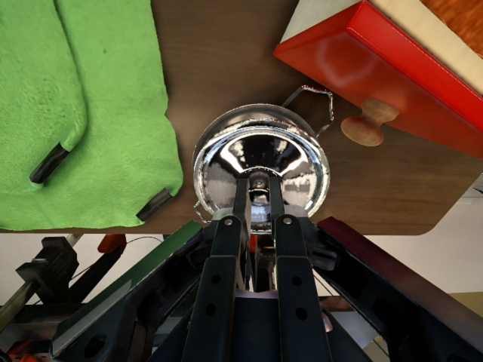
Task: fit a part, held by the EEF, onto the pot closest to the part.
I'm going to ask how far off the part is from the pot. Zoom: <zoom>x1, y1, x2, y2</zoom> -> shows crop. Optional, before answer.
<zoom>140, 40, 370, 270</zoom>
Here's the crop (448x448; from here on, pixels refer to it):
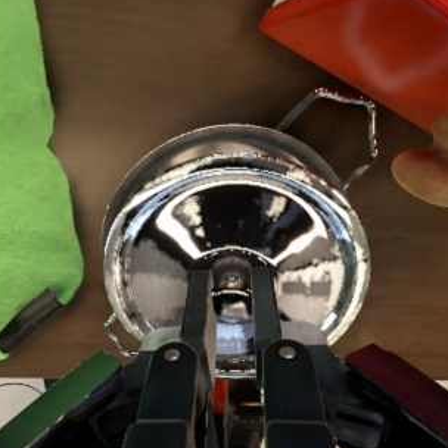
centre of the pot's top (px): [227, 257]
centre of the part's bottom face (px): [232, 284]
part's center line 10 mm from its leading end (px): [232, 299]
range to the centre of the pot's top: 14.0 cm
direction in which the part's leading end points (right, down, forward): [0.08, -0.53, 0.84]
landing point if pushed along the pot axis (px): [228, 269]

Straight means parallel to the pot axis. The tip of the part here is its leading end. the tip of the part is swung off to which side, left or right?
right

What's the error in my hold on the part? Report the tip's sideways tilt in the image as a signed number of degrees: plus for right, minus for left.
7°

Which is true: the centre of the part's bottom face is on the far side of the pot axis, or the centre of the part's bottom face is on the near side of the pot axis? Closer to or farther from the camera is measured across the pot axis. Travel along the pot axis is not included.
far side

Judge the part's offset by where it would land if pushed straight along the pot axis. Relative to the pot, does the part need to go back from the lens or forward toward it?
Forward toward the lens, 6 mm.
